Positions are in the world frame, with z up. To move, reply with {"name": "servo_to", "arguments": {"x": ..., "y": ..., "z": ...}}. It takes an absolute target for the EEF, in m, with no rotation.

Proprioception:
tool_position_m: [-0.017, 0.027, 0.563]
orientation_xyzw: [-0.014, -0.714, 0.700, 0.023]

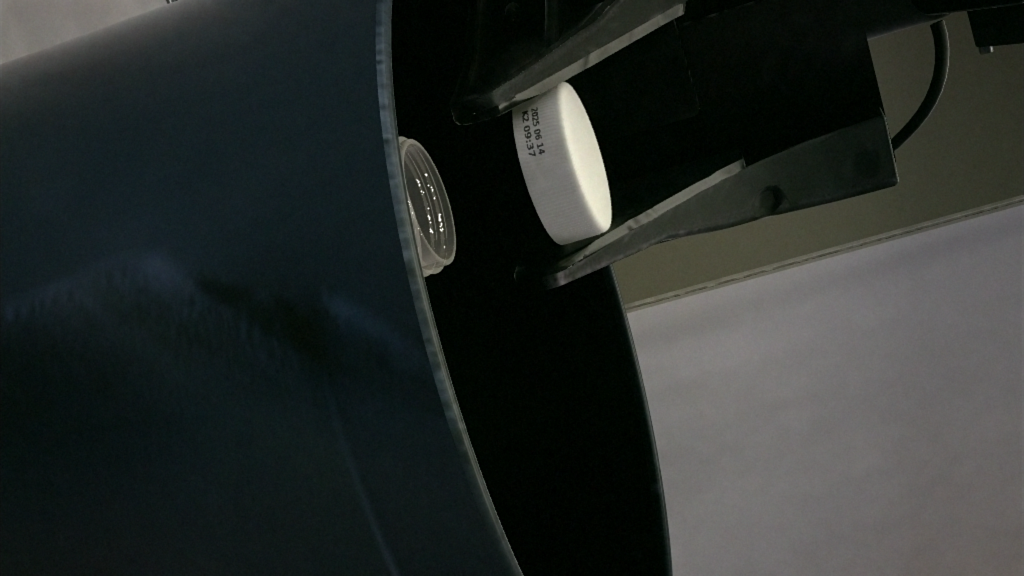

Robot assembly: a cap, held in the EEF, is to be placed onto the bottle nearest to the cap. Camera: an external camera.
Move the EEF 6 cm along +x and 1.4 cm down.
{"name": "servo_to", "arguments": {"x": 0.043, "y": 0.027, "z": 0.549}}
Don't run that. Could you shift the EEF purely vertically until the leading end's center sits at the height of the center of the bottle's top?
{"name": "servo_to", "arguments": {"x": -0.017, "y": 0.027, "z": 0.531}}
